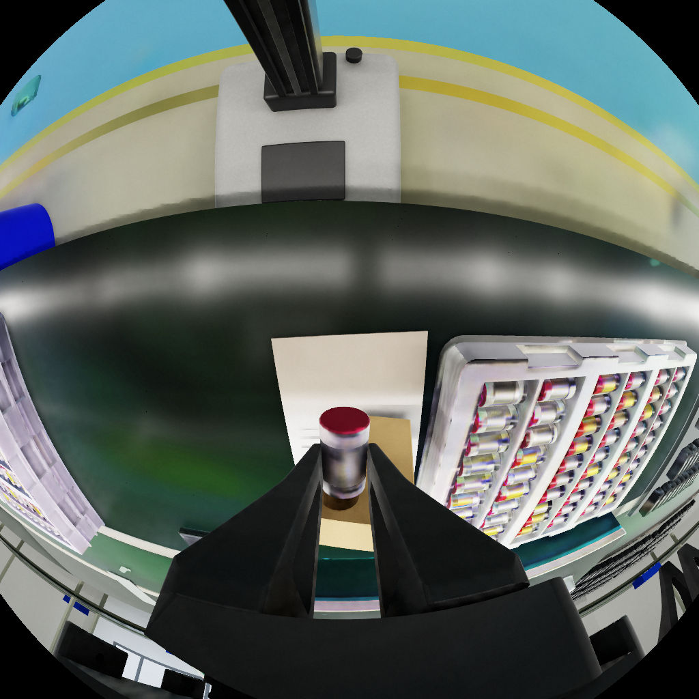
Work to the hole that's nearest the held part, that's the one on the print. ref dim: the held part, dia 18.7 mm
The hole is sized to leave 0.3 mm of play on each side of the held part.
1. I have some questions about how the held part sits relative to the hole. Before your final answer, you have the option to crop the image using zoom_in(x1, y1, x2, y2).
zoom_in(260, 380, 430, 550)
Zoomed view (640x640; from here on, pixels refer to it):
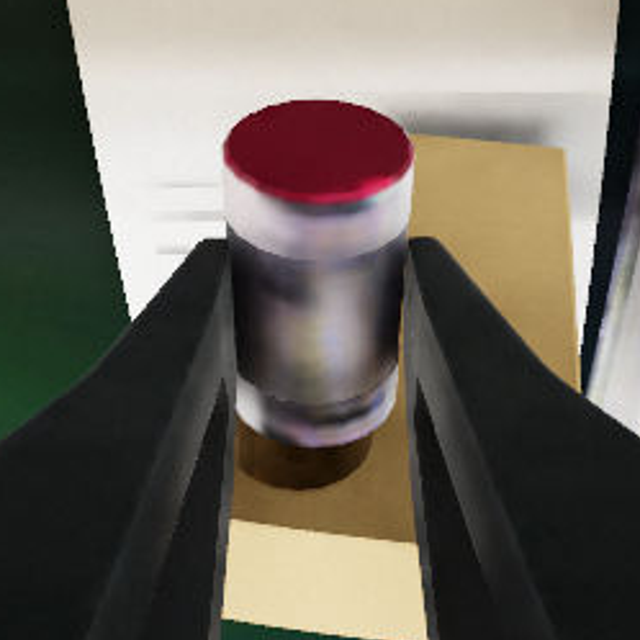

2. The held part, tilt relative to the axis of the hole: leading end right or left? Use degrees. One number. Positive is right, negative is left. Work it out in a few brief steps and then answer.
Leading end at (313, 391)
30 mm back along its center line: (317, 175)
If it were straight, that would be at (324, 192)
The difference has a component of 7.1 px left
At about 10.22 px/mm, that's 7.1 / 10.22 = 0.7 mm
Its back end leans asin(0.7 / 30) = 1° that way, so its leading end points right
=> 1

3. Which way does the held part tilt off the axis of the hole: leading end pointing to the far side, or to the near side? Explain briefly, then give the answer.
Leading end at (313, 391)
30 mm back along its center line: (317, 175)
If it were straight, that would be at (324, 192)
The difference has a component of 16.7 px to the far side
At about 6.33 px/mm, that's 16.7 / 6.33 = 2.6 mm
Its back end leans asin(2.6 / 30) = 5° that way, so its leading end points to the near side
=> Near side

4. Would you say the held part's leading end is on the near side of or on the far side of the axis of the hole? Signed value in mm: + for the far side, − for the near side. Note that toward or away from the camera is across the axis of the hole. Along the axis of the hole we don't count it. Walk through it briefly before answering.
Leading end at (313, 391), hole at (297, 431)
Gap along the axis ≈ 17.2 mm
Pushed straight in, it lands at (308, 477)
Its miss has a component of 45.7 px to the near side
Scale that way ≈ 6.07 px/mm
Offset = 45.7 / 6.07 = 7.5 mm
=> -7.5
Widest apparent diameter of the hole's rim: 151 px
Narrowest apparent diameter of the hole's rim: 113 px
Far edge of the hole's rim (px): (300, 376)
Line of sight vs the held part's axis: 45°
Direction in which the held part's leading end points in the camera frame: [-0.03, 0.95, 0.31]
